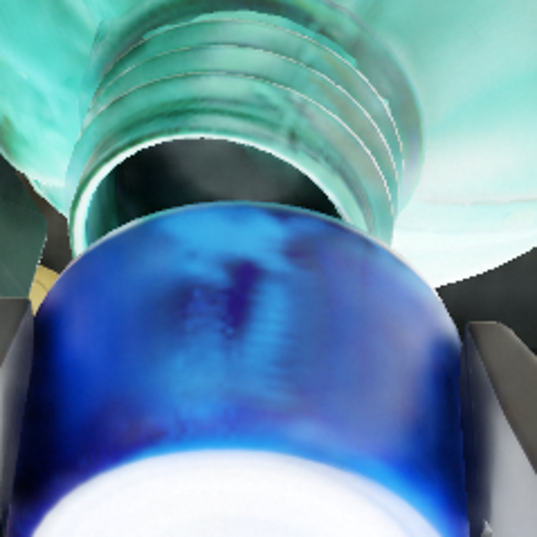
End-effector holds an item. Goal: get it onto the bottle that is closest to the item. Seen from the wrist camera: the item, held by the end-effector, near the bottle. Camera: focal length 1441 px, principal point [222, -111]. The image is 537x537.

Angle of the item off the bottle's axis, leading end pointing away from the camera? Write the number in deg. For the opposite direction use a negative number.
-2

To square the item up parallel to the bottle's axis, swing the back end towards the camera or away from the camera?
Towards

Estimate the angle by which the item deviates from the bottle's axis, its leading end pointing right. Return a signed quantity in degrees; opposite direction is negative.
-8

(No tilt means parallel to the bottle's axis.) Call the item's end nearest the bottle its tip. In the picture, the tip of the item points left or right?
left
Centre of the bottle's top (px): [215, 255]
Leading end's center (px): [244, 361]
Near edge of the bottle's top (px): [244, 131]
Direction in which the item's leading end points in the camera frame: [0.04, -0.50, 0.87]
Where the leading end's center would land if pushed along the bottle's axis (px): [266, 262]
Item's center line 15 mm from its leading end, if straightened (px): [211, 513]
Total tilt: 8 degrees
